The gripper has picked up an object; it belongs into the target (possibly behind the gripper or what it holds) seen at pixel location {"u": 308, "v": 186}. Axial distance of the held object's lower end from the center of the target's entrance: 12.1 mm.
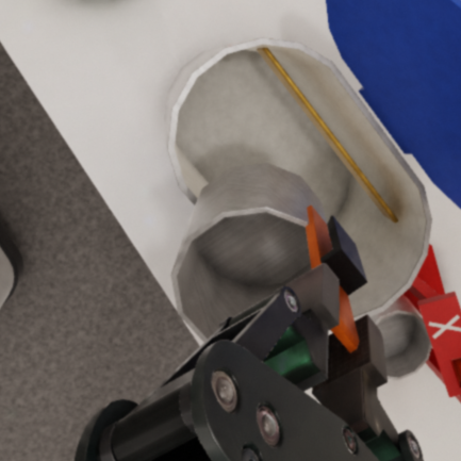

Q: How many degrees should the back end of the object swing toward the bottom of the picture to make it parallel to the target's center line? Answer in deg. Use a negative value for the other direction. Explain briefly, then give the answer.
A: Leading end at (258,227)
50 mm back along its center line: (255,290)
If it were straight, that would be at (283,269)
The difference has a component of 20.2 px toward the bottom of the picture
At about 2.78 px/mm, that's 20.2 / 2.78 = 7.3 mm
Its back end leans asin(7.3 / 50) = 8° that way, so its leading end points toward the top of the picture
Answer: -8

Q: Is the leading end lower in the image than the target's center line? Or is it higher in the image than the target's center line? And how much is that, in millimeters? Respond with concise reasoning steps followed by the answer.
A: Leading end at (258,227), target at (308,186)
Gap along the axis ≈ 12.1 mm
Pushed straight in, it lands at (253,219)
Its miss has a component of 28.9 px toward the bottom of the picture
Scale that way ≈ 2.12 px/mm
Offset = 28.9 / 2.12 = 13.6 mm
Answer: Lower, 13.6 mm

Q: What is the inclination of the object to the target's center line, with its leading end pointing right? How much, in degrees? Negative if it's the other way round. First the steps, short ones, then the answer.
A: Leading end at (258,227)
50 mm back along its center line: (255,290)
If it were straight, that would be at (283,269)
The difference has a component of 27.3 px left
At about 2.82 px/mm, that's 27.3 / 2.82 = 9.7 mm
Its back end leans asin(9.7 / 50) = 11° that way, so its leading end points right
Answer: +11
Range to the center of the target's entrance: 26.4 cm
